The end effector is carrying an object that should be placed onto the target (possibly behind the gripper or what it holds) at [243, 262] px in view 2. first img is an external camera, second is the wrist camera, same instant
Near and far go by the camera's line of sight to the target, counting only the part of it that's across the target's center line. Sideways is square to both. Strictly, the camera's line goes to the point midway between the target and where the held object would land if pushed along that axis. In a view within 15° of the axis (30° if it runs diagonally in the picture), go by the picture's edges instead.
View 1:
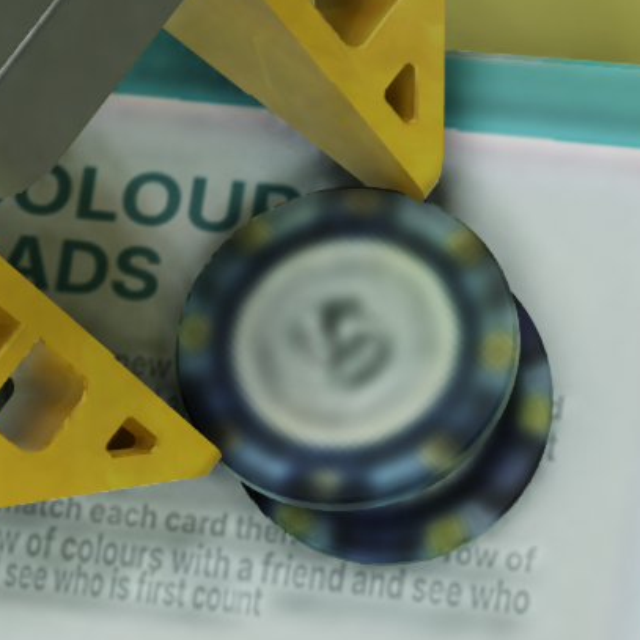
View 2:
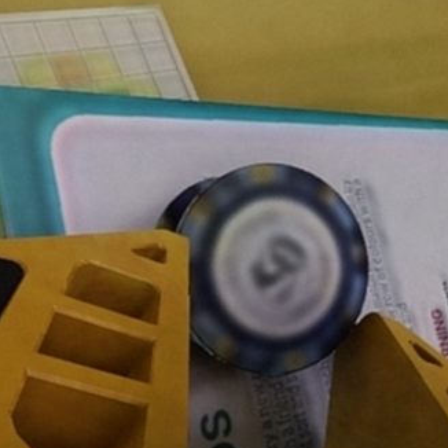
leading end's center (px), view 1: [348, 352]
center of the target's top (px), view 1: [384, 397]
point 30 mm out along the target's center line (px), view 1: [382, 351]
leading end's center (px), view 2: [272, 268]
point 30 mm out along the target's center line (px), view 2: [322, 222]
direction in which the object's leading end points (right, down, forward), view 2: [-0.39, 0.05, 0.92]
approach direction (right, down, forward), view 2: [-0.52, 0.23, 0.82]
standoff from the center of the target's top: 14.6 mm
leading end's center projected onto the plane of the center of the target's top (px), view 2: [238, 283]
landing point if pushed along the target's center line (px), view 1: [349, 374]
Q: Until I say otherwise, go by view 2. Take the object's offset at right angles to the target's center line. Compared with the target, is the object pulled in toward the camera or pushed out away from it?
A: Pulled in
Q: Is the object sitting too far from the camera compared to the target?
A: No
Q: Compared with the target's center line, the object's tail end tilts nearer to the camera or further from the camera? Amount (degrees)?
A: 12° nearer
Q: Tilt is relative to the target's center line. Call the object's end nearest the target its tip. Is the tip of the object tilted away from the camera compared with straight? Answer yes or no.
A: yes
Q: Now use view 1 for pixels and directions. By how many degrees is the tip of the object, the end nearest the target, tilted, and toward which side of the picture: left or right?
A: 8° to the right
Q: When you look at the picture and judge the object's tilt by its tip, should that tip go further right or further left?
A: The tip should go further left.
